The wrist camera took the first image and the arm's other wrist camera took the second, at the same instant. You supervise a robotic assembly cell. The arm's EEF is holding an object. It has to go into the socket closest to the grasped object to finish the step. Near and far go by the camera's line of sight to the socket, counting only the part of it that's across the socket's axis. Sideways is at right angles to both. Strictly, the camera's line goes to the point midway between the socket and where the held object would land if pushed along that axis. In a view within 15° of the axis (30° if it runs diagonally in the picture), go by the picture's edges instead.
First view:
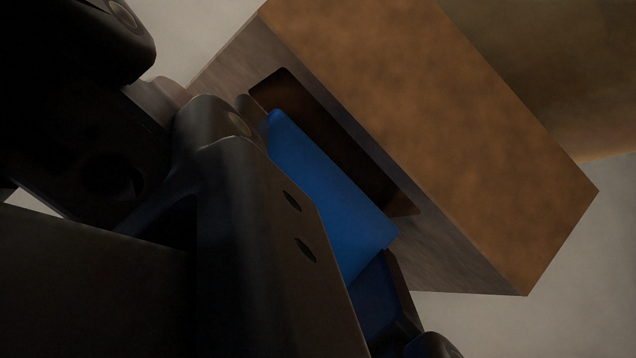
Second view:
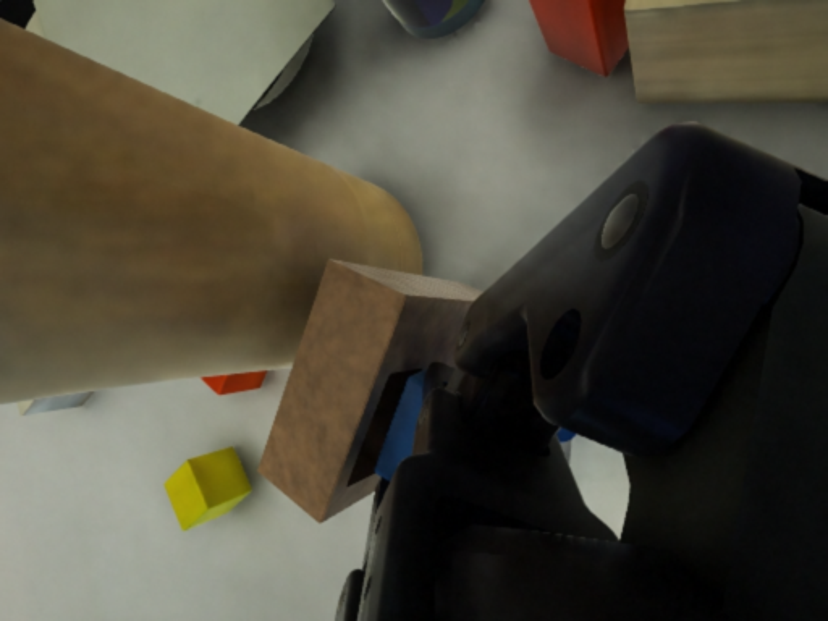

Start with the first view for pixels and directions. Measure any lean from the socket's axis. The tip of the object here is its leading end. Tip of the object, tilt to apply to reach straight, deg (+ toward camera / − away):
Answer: -4°
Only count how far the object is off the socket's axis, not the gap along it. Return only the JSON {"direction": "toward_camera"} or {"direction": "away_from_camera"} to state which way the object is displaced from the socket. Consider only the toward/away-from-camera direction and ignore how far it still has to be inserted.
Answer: {"direction": "away_from_camera"}
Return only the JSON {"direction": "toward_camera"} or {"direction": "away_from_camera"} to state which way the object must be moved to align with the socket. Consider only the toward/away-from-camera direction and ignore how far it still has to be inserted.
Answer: {"direction": "toward_camera"}
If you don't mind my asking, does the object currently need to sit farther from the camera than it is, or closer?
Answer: closer
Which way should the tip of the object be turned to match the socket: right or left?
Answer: Left
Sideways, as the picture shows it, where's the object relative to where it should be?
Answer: Too far right
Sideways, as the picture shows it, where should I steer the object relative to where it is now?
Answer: Further left
